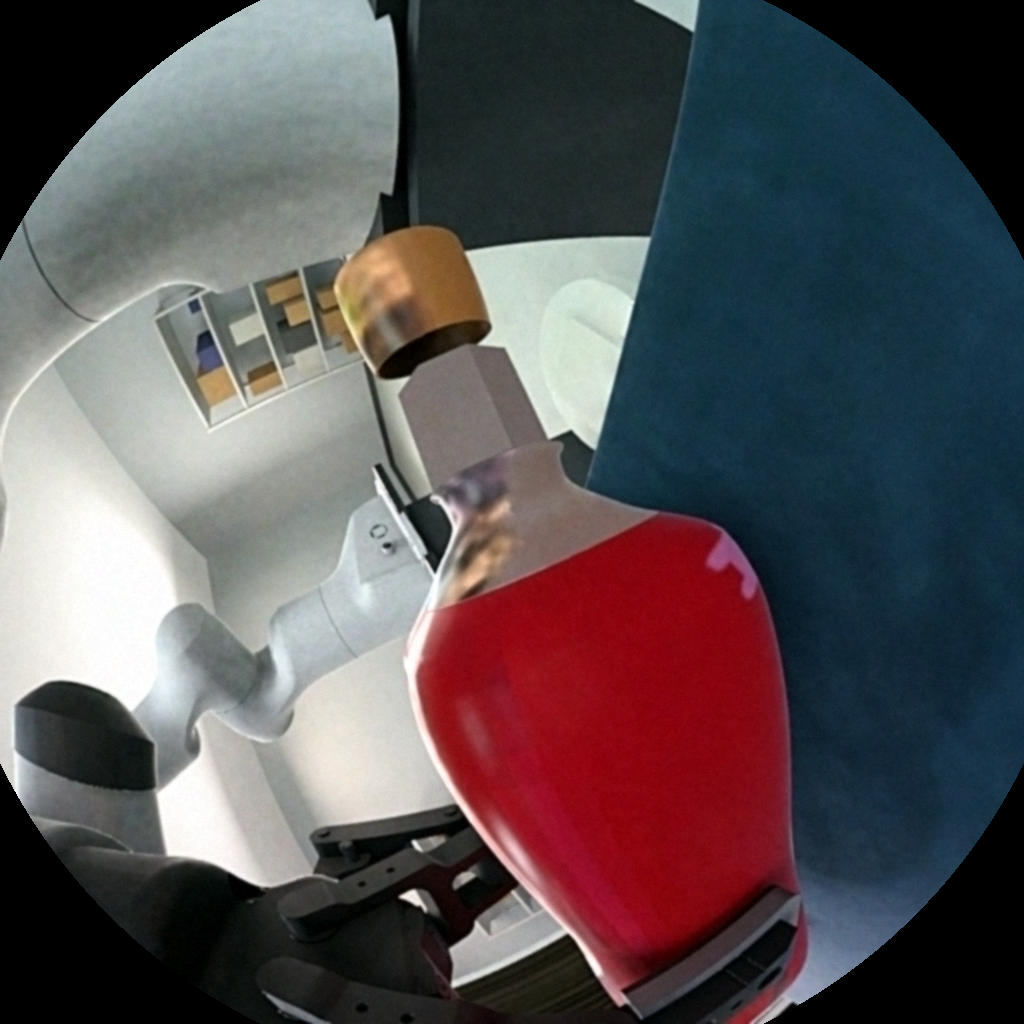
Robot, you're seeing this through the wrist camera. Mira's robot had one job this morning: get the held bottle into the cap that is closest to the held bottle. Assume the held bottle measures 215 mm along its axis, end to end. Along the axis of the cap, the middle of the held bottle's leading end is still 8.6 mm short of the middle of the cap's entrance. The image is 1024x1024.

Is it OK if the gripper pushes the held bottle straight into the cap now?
Not yet. Tilt the held bottle's tail end 16 deg away from the camera, pivoting on its leading end. Move the held bottle 2 mm left and 3 mm away from the camera. Then slide it straight in.
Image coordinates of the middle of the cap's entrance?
(433, 351)
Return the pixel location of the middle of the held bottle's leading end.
(455, 379)
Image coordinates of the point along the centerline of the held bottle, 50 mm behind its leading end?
(552, 609)
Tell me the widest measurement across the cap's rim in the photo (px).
120 px
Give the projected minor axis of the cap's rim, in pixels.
34 px
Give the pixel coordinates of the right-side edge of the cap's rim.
(489, 328)
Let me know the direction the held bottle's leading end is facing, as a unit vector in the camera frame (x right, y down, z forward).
[-0.39, -0.92, 0.11]
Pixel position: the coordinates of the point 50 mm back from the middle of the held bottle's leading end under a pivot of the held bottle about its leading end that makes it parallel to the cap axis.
(549, 591)
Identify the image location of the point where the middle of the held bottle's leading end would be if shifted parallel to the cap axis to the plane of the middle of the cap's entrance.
(439, 344)
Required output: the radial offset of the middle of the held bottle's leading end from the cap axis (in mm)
4 mm
